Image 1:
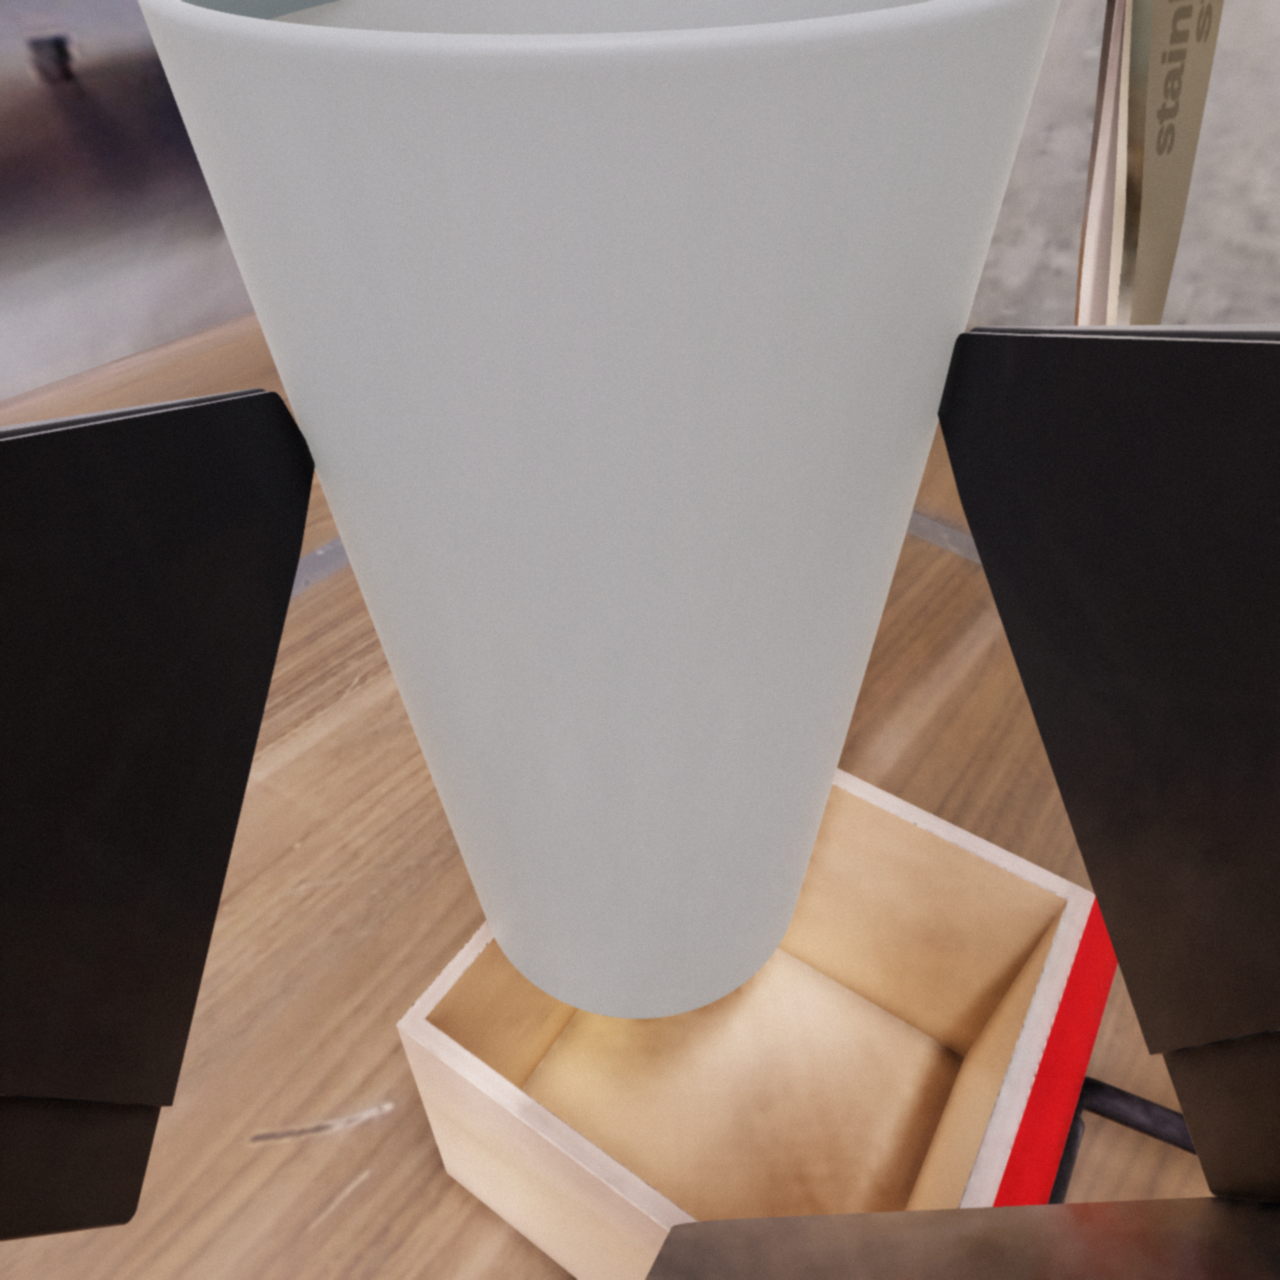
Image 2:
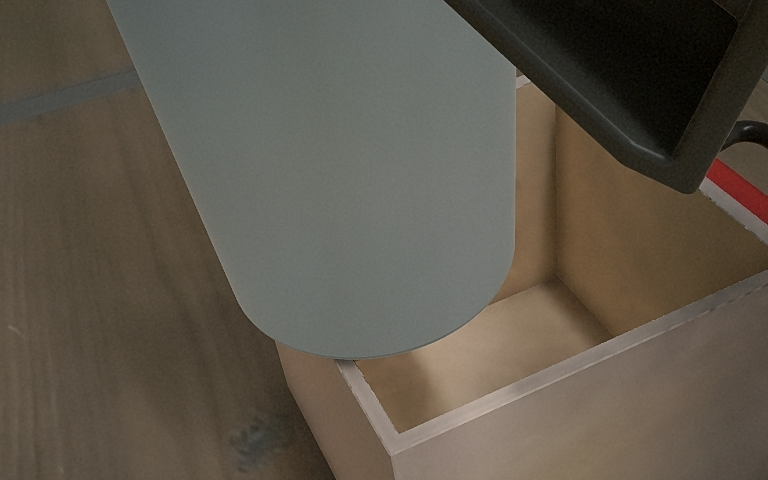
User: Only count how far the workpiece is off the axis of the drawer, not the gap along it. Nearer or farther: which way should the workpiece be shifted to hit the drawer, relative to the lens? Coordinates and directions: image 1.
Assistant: Nearer
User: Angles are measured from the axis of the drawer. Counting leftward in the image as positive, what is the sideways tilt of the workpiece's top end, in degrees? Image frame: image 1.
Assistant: 3°
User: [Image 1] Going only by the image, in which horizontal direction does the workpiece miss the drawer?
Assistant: Leftward
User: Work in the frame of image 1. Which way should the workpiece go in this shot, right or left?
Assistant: It should go right.
